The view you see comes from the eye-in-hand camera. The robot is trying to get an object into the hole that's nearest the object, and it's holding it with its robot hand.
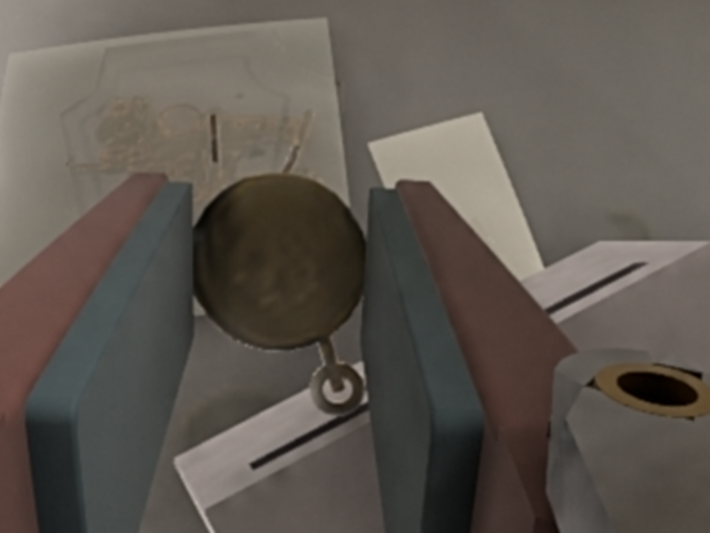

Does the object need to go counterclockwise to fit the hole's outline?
Yes
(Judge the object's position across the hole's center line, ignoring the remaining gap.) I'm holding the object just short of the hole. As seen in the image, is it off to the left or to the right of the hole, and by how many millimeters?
To the right, 2.5 mm
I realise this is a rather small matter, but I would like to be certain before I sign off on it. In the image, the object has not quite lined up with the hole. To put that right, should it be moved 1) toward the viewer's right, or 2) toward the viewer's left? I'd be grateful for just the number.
2
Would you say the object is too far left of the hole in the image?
No
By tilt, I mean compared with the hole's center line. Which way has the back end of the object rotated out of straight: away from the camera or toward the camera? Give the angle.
Toward the camera, 9°
